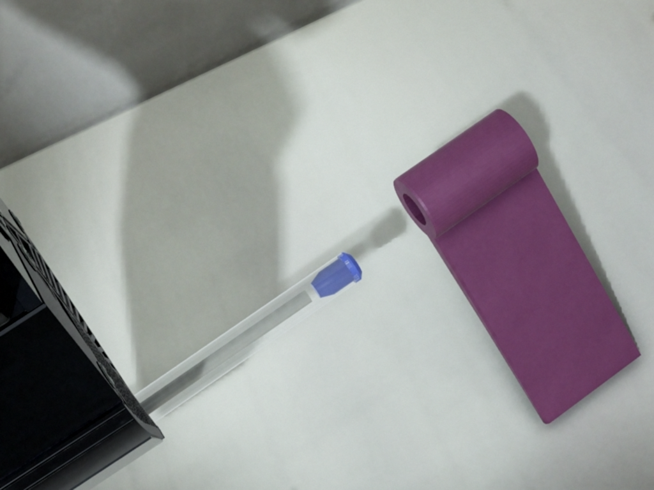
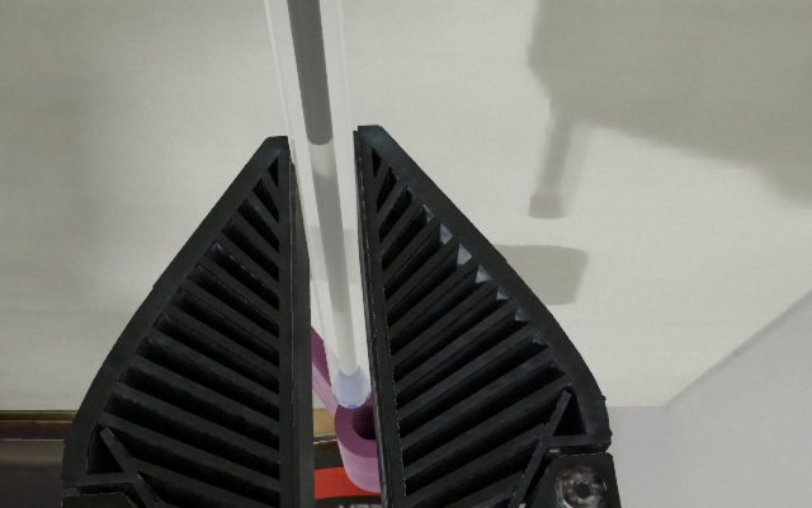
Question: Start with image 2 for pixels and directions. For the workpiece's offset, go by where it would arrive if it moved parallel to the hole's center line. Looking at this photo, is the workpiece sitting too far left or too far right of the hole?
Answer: It's sitting too far left.

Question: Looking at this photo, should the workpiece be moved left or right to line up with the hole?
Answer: It should be moved right.

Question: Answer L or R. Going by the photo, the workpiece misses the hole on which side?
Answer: L
